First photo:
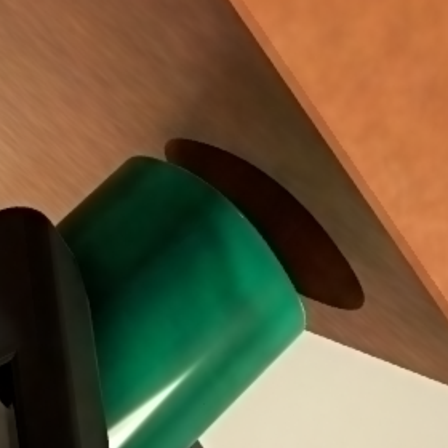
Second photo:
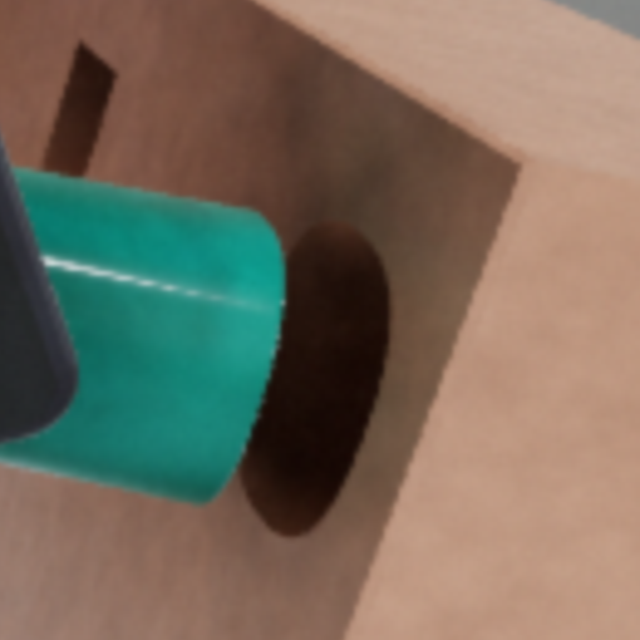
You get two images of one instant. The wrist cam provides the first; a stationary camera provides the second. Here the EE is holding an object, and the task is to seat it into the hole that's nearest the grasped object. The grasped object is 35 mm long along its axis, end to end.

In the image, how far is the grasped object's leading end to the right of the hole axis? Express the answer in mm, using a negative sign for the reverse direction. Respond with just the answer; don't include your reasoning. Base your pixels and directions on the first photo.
-1.8

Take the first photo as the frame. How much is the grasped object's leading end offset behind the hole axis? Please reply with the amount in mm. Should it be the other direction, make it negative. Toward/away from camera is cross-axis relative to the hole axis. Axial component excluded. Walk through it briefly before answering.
The first photo: leading end at (216, 243), hole at (262, 225)
The second photo: leading end at (228, 357), hole at (307, 376)
Let g be the gap along the axis, d the offset away from the first photo's camera, and s the offset to the right in the first photo
s ≈ -1.8 mm
In the first photo it looks 3.5 mm out along the axis: 0.95 g + 0.31 d = 3.5
In the second photo it looks -0.2 mm across the axis (down is positive): 0.95 d - 0.32 s = -0.2
Solving: g = 4.0 mm, d = -0.8 mm
=> -0.8

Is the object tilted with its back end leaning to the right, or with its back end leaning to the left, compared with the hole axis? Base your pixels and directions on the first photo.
Left

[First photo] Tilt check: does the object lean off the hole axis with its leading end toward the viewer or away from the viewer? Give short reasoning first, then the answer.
If it were straight, the object would be seen about 73° from end-on
It's seen about 72° from end-on
Its back end leans 73 - 72 = 1° toward the viewer, so its leading end points away from the viewer
=> Away
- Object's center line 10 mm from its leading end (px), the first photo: (128, 329)
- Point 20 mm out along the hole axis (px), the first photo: (99, 411)
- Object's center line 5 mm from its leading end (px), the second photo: (141, 340)
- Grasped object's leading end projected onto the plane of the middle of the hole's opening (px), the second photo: (295, 370)
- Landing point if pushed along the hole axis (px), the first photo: (247, 207)

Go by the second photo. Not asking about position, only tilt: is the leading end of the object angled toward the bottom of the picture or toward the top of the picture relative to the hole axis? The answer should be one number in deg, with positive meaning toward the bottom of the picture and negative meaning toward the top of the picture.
0
